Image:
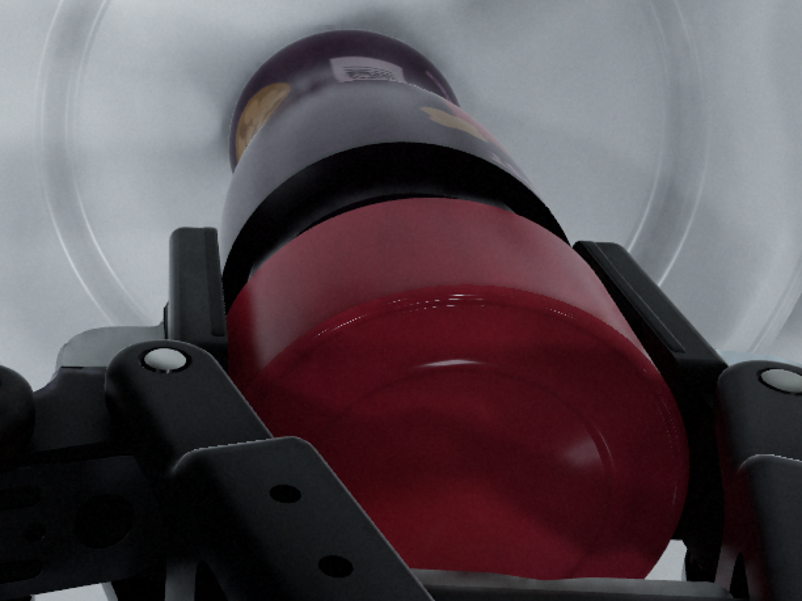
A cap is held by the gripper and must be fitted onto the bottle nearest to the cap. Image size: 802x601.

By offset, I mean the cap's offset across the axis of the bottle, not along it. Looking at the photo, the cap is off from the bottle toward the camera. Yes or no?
No
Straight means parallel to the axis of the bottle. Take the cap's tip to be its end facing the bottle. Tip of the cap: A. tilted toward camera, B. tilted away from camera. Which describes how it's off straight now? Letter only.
A
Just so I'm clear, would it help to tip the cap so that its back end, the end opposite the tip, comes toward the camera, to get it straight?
Yes
